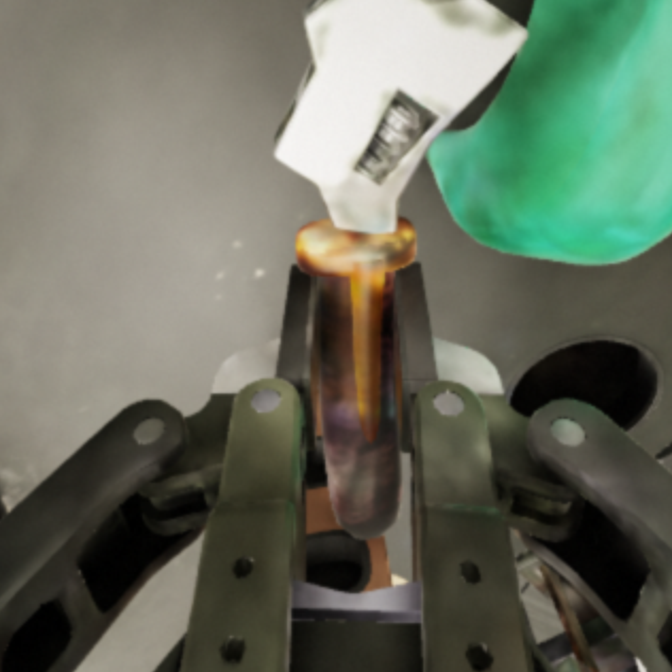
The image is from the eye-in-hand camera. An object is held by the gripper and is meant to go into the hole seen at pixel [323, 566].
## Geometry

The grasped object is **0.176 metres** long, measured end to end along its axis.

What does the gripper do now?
Tilt the object's tail end 6° to the left and 2° away from the viewer, pivoting on its leading end. Shift the object 16 mm to the left and 6 mm toward the viewer. Then push it straight in.
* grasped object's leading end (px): (367, 527)
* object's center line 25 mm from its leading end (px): (366, 474)
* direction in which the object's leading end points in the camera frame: [0.05, 0.89, 0.46]
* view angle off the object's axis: 32°
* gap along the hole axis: 2 mm
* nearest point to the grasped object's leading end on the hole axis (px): (322, 561)
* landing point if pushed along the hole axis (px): (368, 531)
